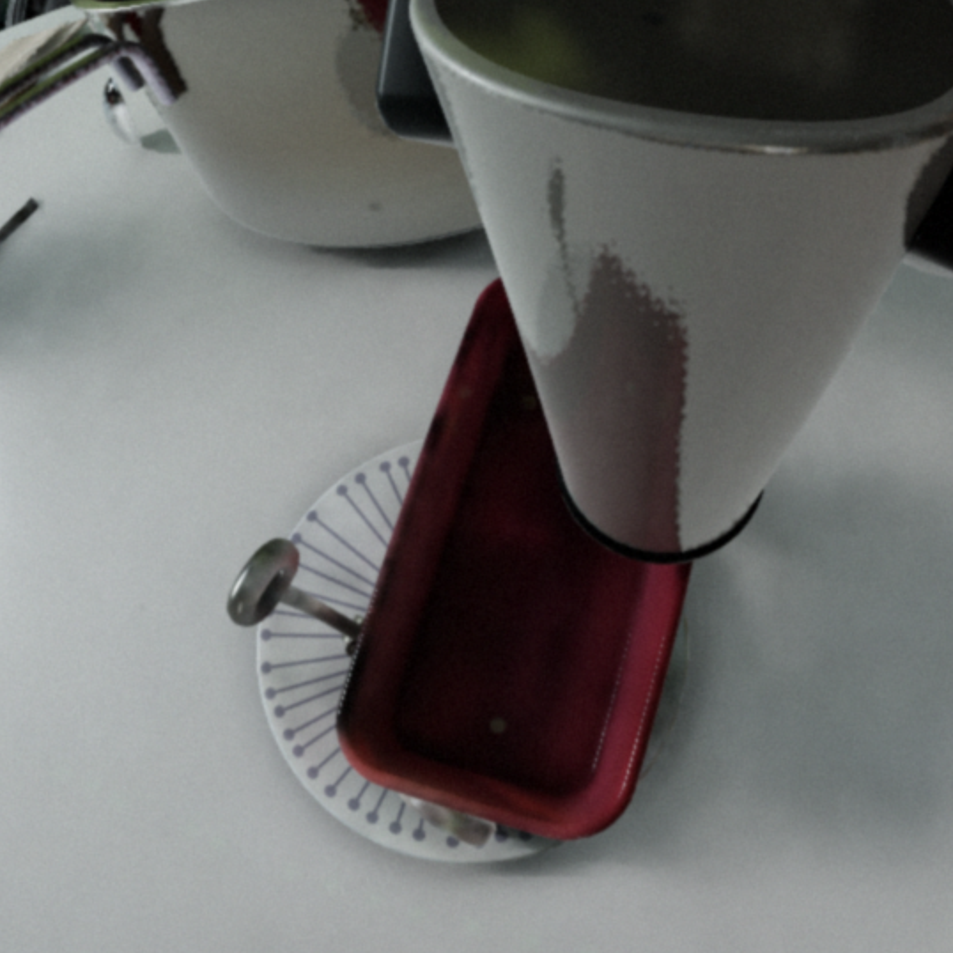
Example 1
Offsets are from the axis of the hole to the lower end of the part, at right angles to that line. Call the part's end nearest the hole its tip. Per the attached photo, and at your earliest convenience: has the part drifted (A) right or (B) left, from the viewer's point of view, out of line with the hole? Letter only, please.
A

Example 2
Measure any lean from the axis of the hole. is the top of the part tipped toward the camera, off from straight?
yes

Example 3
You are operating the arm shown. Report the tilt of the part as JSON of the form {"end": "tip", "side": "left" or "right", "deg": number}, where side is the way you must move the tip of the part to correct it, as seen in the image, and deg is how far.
{"end": "tip", "side": "left", "deg": 5}

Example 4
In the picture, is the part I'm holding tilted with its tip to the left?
No

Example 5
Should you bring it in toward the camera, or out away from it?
In toward the camera

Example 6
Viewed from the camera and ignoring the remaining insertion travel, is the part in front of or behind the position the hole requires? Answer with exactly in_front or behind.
behind

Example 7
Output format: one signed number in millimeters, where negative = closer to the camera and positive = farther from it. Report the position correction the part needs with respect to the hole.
-10.9
